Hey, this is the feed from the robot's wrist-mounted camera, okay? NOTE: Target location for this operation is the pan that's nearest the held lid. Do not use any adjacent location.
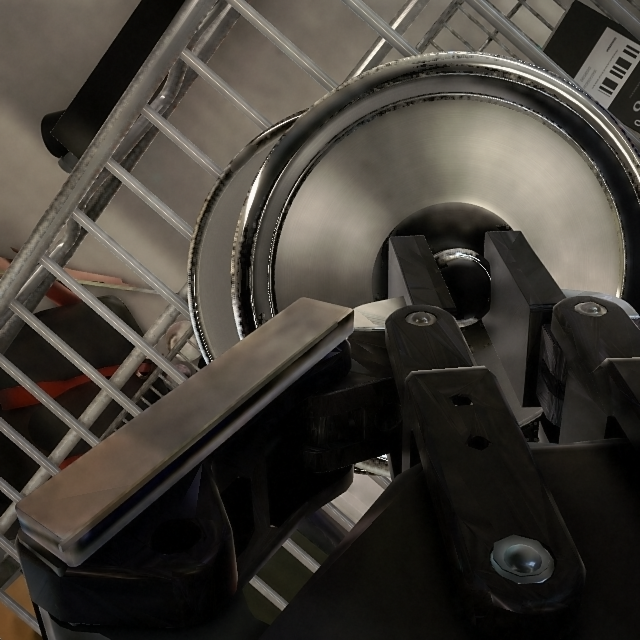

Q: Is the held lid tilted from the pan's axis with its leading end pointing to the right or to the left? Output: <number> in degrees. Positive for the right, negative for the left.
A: -12

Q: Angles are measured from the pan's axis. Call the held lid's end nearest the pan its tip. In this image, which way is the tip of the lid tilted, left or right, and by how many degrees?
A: Left, 12 degrees

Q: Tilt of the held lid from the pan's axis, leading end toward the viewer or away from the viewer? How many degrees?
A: away, 8°

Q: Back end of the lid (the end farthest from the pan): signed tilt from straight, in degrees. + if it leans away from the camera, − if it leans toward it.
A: -8°

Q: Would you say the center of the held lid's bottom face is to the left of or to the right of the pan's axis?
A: right

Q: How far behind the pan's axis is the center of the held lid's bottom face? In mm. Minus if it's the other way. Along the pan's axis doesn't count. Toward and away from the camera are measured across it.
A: -15.4

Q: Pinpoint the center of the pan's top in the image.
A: [369, 301]

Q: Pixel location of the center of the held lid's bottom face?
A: [447, 278]

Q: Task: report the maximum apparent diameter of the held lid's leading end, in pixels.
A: 376 px

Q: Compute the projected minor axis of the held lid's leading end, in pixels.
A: 357 px

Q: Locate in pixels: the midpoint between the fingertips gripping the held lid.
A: [452, 277]

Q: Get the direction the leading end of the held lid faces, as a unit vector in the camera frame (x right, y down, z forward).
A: [-0.04, -0.24, 0.97]

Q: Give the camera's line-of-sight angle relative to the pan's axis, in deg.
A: 18°

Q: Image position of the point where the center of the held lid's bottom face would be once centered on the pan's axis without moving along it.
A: [363, 313]

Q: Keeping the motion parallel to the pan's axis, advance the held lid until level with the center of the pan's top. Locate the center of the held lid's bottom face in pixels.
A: [449, 267]
